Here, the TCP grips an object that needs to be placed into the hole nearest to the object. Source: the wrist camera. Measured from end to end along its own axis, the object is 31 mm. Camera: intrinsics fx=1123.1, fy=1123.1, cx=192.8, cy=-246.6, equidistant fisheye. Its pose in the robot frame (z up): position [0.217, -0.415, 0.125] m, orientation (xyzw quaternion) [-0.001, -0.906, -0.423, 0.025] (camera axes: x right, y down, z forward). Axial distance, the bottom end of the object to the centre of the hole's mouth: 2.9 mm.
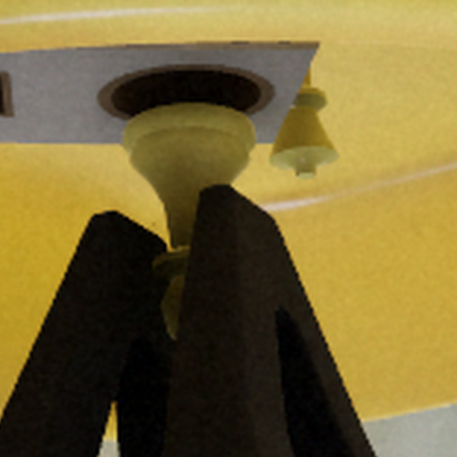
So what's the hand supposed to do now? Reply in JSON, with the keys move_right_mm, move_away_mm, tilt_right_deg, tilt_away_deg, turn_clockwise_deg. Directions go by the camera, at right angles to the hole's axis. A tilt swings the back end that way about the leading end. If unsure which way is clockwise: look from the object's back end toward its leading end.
{"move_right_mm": -0.1, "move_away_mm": -4.4, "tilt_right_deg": 0, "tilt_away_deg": 6, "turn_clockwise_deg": 0}
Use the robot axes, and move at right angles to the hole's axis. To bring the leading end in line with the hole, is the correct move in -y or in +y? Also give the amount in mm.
4 mm -y
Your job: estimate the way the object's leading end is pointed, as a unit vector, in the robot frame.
[0.00, 0.10, -0.99]
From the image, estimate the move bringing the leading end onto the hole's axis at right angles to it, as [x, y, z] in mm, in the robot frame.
[0.3, -4.3, 0.0]
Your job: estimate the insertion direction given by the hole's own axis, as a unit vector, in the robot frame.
[0.00, 0.00, -1.00]
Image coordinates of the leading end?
[188, 131]
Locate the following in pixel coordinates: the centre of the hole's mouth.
[186, 98]
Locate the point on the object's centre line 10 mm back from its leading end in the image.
[192, 202]
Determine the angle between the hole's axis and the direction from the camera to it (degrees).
68
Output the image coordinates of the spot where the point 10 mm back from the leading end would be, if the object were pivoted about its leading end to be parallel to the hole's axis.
[192, 204]
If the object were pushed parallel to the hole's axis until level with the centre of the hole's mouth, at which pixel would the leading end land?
[187, 110]
